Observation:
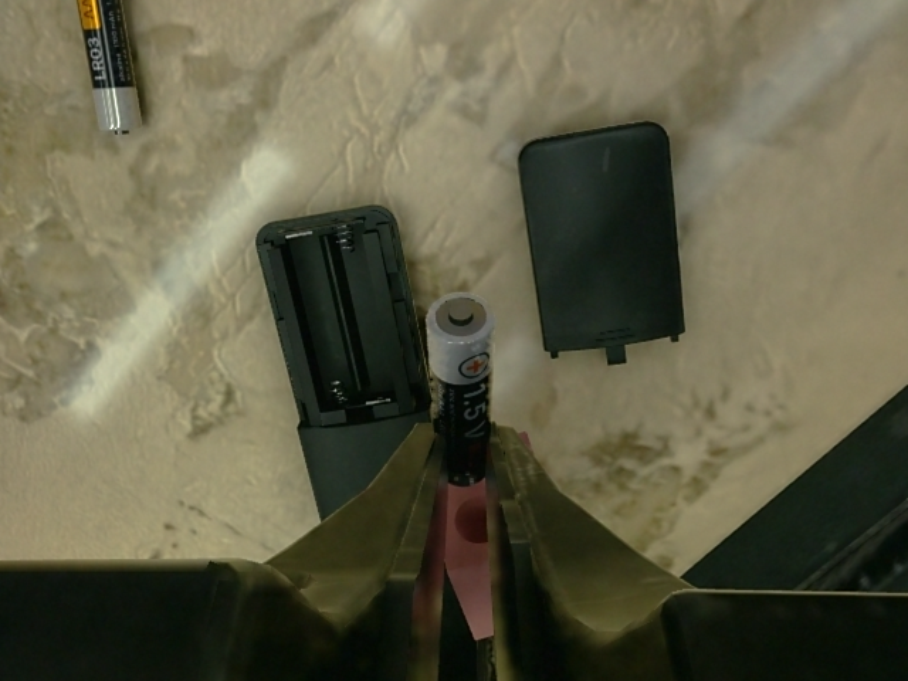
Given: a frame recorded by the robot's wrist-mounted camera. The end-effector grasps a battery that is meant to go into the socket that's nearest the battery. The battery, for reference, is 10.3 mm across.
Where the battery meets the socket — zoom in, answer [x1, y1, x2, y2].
[320, 300, 600, 580]
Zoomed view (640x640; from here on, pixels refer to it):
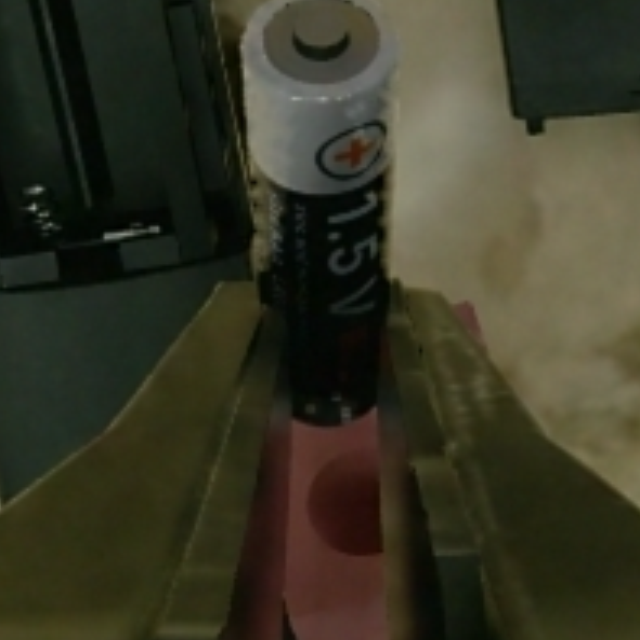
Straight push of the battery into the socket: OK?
Not yet. Tilt the battery's tail end 8° left and 3° to the far side, pivoting on its leading end. Then push it straight in.
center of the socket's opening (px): [365, 500]
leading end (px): [326, 375]
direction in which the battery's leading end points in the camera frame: [0.02, 0.63, 0.78]
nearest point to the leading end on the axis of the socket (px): [326, 372]
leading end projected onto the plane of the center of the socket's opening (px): [364, 503]
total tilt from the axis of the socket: 9°
